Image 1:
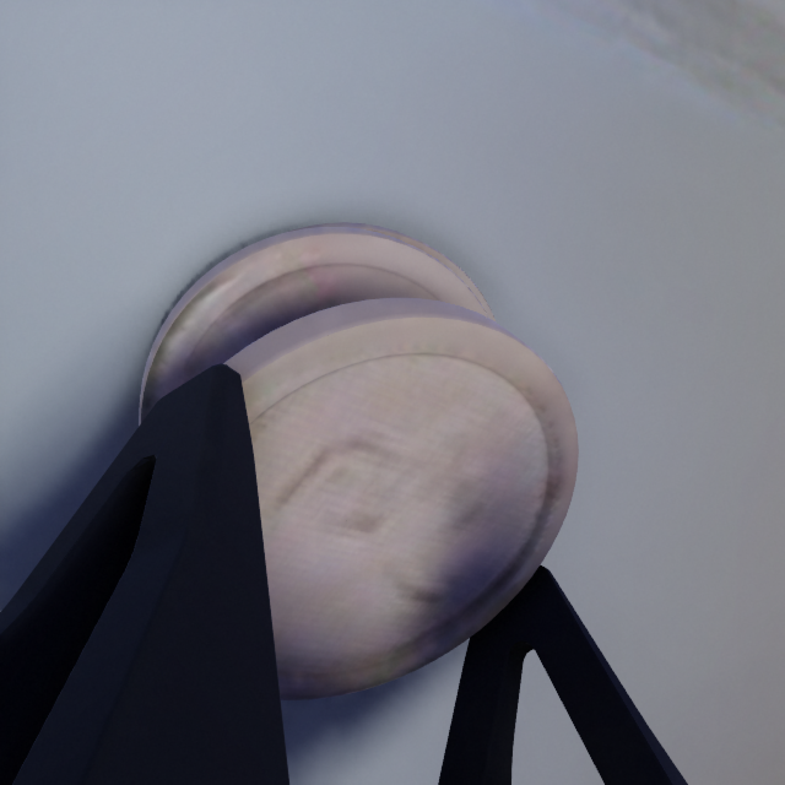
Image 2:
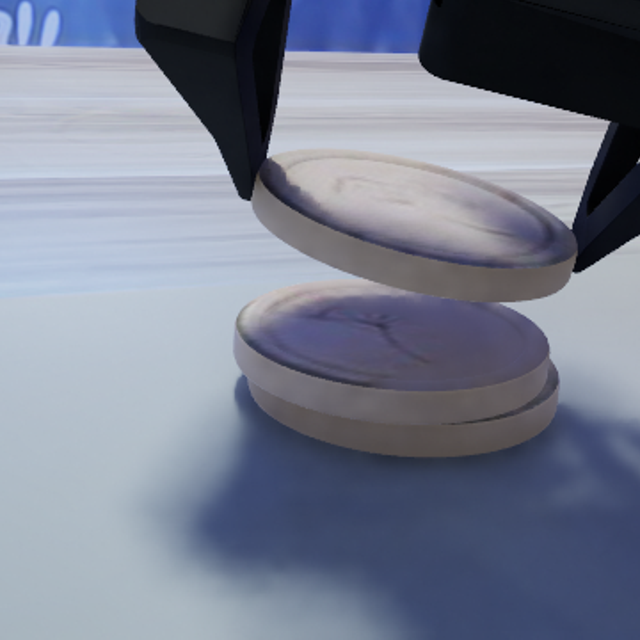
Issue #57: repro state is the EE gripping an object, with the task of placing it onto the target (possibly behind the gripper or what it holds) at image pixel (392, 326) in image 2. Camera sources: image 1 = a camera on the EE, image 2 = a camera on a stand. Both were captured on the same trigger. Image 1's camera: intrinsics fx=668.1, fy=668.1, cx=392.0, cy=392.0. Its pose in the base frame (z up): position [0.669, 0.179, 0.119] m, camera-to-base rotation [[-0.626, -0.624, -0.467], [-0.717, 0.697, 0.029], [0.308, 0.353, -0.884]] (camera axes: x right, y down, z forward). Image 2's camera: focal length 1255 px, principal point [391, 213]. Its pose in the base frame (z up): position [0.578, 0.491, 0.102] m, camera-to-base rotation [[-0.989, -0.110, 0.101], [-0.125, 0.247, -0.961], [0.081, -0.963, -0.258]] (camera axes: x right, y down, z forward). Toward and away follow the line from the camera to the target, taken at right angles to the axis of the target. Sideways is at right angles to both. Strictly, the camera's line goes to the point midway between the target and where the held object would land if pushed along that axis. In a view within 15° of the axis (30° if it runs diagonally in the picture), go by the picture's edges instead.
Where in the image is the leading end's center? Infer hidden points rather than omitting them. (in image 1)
[366, 503]
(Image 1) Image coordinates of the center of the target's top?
[339, 422]
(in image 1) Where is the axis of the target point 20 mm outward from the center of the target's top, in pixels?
[364, 464]
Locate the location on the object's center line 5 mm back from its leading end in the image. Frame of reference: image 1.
[376, 520]
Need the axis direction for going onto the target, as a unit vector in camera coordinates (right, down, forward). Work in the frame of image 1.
[-0.31, -0.35, 0.88]
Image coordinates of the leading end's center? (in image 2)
[410, 235]
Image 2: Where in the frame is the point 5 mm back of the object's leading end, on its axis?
[415, 216]
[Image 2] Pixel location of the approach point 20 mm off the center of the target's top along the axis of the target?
[399, 250]
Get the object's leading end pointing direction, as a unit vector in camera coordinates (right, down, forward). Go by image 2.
[-0.23, 0.93, 0.29]
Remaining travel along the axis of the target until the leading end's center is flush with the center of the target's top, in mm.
25.4 mm
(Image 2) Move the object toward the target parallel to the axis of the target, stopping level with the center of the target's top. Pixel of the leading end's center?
[402, 334]
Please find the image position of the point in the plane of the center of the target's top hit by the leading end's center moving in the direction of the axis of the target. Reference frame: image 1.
[333, 444]
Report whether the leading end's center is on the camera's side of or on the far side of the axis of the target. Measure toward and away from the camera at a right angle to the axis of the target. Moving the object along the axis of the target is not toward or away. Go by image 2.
camera's side
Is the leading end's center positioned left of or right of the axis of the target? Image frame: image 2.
right
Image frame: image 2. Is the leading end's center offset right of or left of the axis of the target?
right
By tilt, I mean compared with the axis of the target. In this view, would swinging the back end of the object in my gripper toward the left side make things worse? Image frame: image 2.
No
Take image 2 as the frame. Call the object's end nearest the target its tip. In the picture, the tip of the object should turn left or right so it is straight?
right
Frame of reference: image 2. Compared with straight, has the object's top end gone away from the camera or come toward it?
Toward
